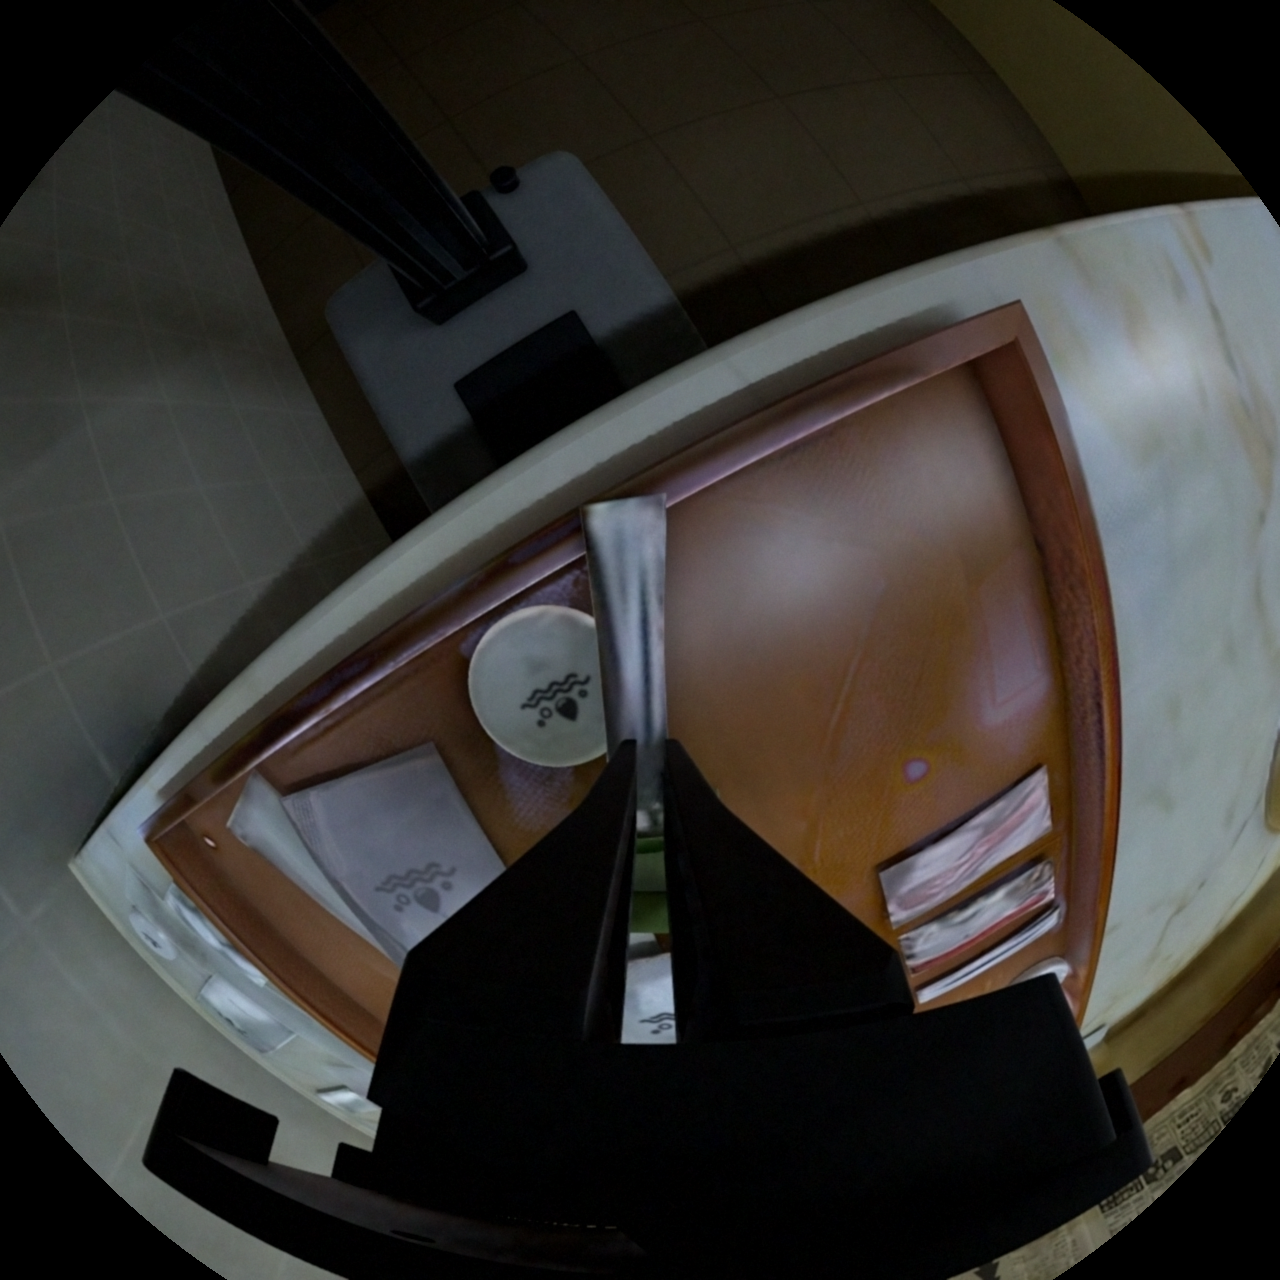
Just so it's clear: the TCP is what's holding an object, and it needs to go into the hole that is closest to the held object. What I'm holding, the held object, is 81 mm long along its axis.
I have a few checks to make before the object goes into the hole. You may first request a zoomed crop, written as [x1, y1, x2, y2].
[480, 590, 760, 870]
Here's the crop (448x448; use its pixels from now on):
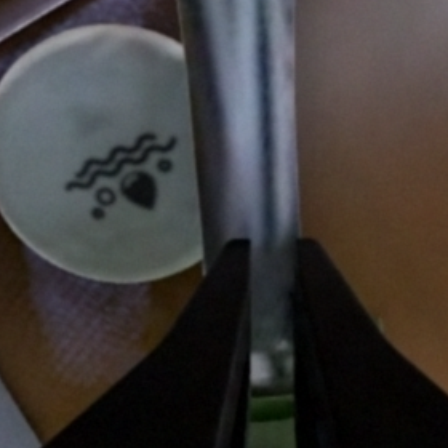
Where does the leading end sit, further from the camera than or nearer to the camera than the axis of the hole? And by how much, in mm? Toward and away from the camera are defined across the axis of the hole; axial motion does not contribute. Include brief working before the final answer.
Leading end at (262, 401), hole at (261, 411)
Gap along the axis ≈ 0.2 mm
Pushed straight in, it lands at (262, 402)
Its miss has a component of 8.5 px further from the camera
Scale that way ≈ 4.09 px/mm
Offset = 8.5 / 4.09 = 2.1 mm
=> 2.1 mm further
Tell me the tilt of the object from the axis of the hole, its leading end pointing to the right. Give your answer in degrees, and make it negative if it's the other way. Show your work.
Leading end at (262, 401)
50 mm back along its center line: (243, 93)
If it were straight, that would be at (245, 94)
The difference has a component of 2.0 px to the left
At about 7.8 px/mm, that's 2.0 / 7.8 = 0.3 mm
Its rear end leans asin(0.3 / 50) = 0° that way
=> 0
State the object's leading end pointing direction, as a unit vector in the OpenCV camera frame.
[0.05, 0.95, 0.30]
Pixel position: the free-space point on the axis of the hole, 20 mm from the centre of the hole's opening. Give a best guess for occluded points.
(254, 303)
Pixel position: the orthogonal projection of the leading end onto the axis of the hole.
(260, 410)
